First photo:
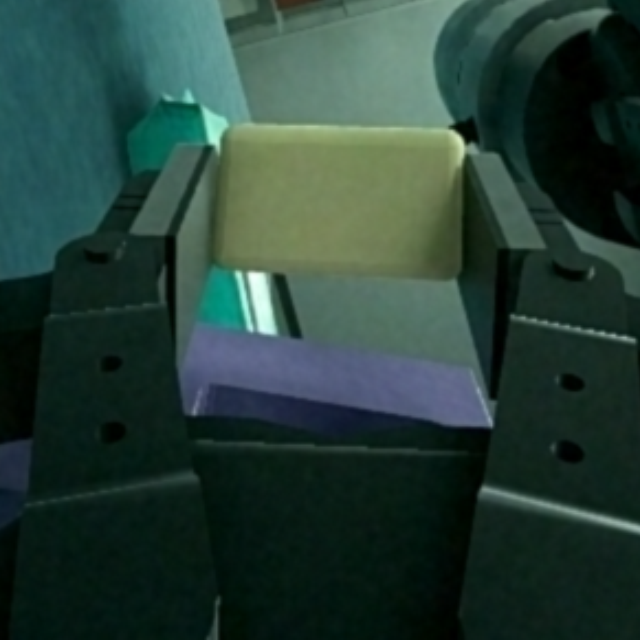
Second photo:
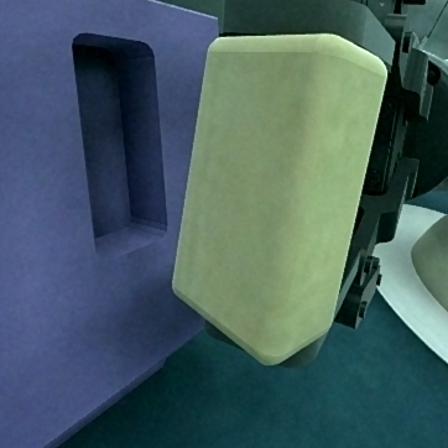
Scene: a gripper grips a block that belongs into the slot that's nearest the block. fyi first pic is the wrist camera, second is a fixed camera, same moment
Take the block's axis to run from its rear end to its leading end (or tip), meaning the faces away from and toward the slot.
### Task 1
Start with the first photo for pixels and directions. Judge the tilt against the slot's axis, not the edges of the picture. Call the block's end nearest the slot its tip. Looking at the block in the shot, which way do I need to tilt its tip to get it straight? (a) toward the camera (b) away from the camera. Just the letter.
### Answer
b

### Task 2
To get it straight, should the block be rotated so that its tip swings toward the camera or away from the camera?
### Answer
Away from the camera

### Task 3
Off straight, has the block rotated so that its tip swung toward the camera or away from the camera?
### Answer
Toward the camera

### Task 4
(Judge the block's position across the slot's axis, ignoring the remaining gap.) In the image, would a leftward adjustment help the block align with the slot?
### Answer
No

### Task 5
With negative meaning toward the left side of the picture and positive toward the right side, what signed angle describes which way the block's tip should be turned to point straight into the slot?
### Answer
-8.9°

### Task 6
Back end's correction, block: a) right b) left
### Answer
a
